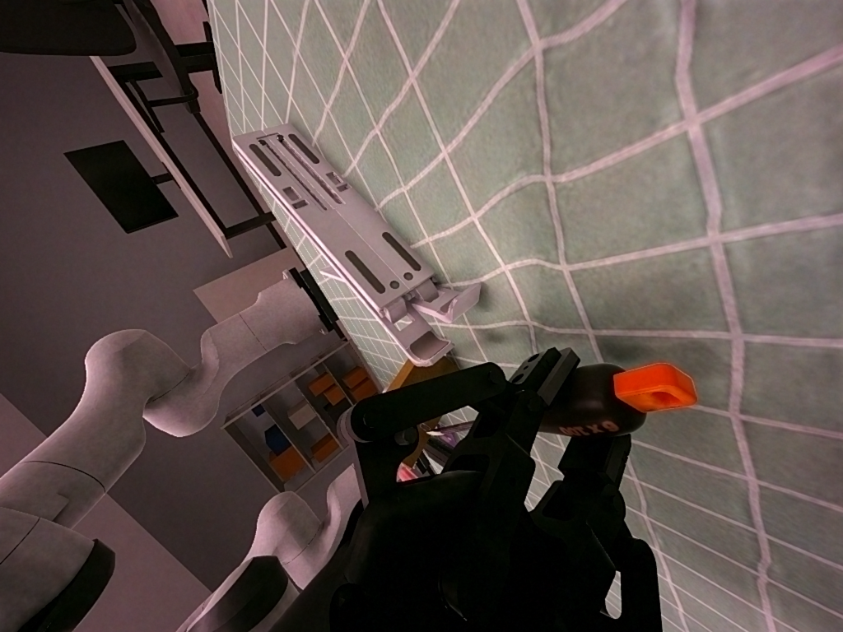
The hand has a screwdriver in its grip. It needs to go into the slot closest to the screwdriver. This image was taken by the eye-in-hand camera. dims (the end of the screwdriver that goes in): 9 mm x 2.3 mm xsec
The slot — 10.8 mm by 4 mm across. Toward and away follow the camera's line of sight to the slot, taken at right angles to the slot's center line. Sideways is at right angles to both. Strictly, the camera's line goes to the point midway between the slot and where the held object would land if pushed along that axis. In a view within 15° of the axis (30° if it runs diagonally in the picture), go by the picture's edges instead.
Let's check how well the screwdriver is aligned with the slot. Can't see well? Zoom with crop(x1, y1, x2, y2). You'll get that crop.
crop(380, 400, 480, 500)
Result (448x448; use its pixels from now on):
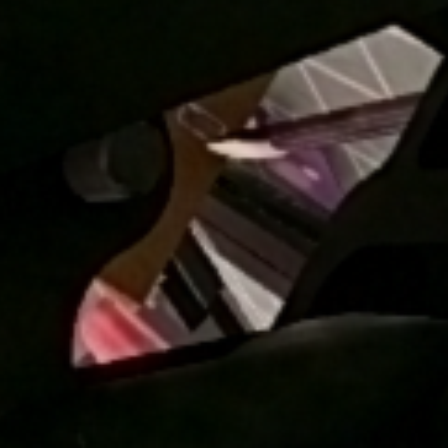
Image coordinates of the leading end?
(220, 150)
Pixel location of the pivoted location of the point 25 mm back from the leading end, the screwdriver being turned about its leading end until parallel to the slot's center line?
(290, 193)
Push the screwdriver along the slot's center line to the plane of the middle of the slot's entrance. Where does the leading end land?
(202, 138)
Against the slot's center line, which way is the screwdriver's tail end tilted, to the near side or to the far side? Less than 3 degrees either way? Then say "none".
Near side
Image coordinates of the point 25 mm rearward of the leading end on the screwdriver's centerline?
(280, 138)
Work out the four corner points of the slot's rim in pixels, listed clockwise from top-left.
(189, 101), (224, 126), (214, 144), (178, 119)
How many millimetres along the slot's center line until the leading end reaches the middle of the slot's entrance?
7.6 mm
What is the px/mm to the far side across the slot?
4.0
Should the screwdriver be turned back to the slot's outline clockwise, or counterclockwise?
clockwise
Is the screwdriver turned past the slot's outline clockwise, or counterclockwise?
counterclockwise
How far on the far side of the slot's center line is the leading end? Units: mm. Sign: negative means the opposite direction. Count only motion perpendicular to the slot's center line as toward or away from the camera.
2.0
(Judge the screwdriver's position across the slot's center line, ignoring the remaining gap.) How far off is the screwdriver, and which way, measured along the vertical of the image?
2.6 mm toward the bottom
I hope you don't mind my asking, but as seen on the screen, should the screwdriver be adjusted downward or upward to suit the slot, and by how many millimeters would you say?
Upward, 2.6 mm
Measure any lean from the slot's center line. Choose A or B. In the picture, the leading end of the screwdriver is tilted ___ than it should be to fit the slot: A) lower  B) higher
A
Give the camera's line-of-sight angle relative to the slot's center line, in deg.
35
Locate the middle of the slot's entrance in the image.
(201, 123)
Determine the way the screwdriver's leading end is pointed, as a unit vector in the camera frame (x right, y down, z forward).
[-0.42, 0.42, 0.80]
